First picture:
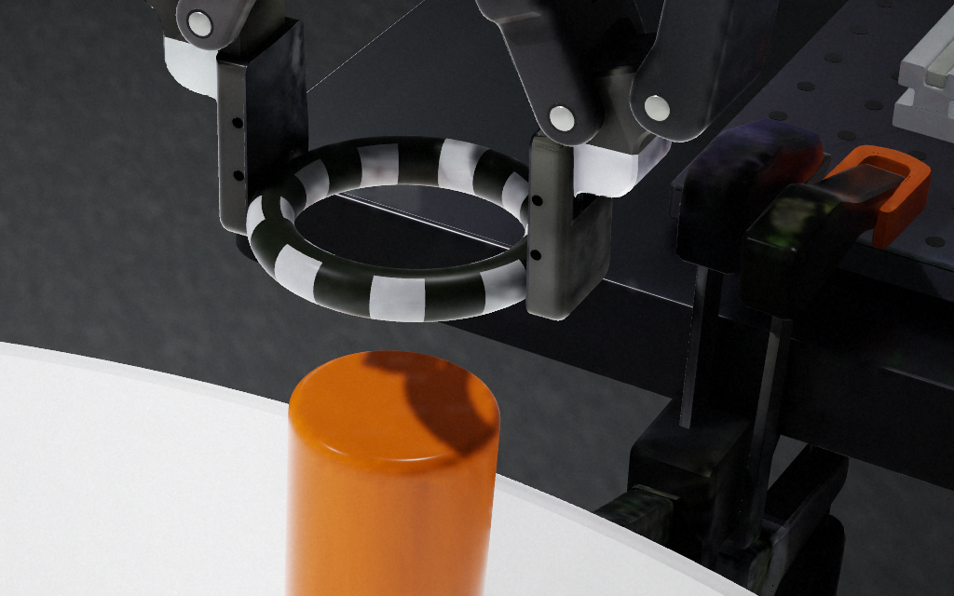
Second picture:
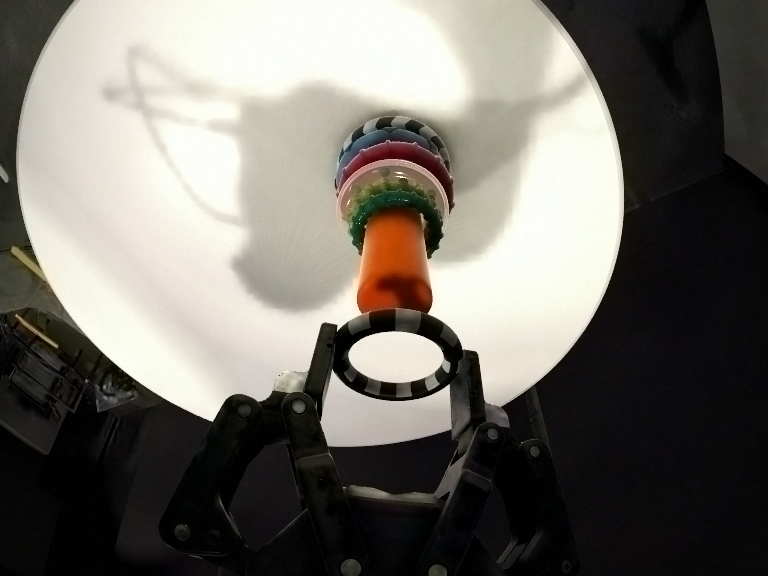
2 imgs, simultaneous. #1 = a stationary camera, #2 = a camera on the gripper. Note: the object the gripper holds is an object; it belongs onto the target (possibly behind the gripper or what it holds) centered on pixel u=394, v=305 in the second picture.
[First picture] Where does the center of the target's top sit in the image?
[394, 400]
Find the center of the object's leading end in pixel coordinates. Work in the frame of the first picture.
[408, 248]
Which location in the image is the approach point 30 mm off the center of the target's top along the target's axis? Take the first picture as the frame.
[402, 265]
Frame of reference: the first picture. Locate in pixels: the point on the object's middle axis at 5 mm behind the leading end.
[409, 224]
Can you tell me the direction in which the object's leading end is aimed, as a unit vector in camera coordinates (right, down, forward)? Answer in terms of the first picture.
[-0.04, 0.86, 0.50]
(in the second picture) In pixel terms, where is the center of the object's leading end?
[396, 352]
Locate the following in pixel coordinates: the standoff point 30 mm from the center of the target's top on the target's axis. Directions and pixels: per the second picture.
[394, 349]
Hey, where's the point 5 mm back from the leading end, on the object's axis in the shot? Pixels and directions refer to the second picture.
[395, 360]
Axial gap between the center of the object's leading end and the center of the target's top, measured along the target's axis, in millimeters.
32.8 mm
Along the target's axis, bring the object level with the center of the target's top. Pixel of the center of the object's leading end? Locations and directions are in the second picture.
[395, 302]
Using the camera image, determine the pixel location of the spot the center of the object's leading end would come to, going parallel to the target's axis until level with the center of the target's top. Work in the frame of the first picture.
[400, 395]
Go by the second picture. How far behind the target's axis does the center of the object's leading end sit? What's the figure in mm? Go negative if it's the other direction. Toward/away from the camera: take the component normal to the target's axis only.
-1.9
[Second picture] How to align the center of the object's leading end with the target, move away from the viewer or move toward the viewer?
away
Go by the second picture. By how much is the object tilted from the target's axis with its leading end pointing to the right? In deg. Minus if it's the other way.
+1.3
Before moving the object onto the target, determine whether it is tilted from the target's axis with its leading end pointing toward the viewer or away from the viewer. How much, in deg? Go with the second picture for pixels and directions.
away, 1.3°
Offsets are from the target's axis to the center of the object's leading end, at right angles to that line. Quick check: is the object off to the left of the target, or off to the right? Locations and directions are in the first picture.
It's off to the right.
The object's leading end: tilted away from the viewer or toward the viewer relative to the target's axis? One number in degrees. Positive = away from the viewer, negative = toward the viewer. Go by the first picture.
-1.6
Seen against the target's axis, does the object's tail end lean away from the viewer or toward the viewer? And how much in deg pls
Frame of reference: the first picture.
away, 1.6°
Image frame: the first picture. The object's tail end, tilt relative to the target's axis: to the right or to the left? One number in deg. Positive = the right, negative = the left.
-1.0
